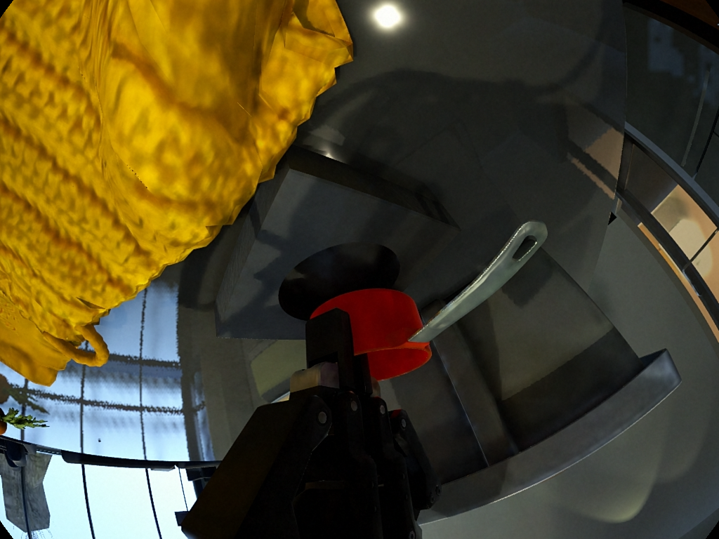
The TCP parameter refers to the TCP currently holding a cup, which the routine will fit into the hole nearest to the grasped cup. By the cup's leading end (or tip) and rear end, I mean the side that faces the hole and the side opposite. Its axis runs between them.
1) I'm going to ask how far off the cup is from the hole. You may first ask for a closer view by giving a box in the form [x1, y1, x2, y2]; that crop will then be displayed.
[200, 180, 470, 450]
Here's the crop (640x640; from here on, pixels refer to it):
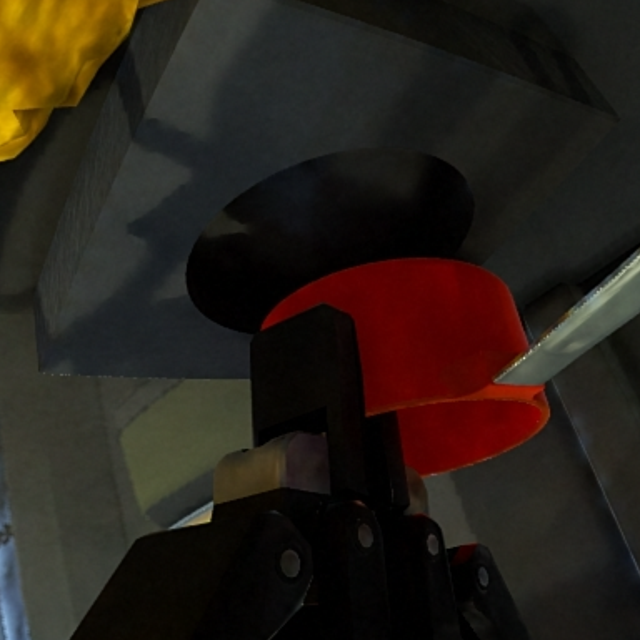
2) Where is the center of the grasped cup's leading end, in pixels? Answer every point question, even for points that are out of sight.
(384, 318)
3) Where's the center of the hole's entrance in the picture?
(334, 255)
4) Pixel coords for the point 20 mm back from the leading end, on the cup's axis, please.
(399, 396)
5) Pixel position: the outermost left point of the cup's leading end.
(265, 343)
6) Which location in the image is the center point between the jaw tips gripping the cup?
(319, 333)
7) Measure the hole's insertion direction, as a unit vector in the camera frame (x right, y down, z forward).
[-0.32, -0.75, 0.58]
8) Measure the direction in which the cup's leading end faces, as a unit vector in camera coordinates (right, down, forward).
[-0.16, -0.81, 0.56]
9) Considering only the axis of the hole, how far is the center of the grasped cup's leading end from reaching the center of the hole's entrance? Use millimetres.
7 mm
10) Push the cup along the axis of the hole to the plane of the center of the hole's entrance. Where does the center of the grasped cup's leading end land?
(375, 294)
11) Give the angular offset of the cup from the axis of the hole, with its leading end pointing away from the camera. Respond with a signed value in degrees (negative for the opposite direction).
-1.5
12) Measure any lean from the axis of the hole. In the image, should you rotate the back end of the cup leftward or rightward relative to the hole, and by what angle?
Rightward, 10.0°
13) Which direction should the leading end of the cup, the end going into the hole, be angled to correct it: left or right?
left
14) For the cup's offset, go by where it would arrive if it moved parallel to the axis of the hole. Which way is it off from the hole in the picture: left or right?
Right
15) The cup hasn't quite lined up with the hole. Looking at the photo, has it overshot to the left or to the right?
It has overshot to the right.
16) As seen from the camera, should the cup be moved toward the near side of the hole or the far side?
near
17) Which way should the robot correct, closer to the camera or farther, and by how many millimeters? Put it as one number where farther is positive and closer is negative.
-23 mm
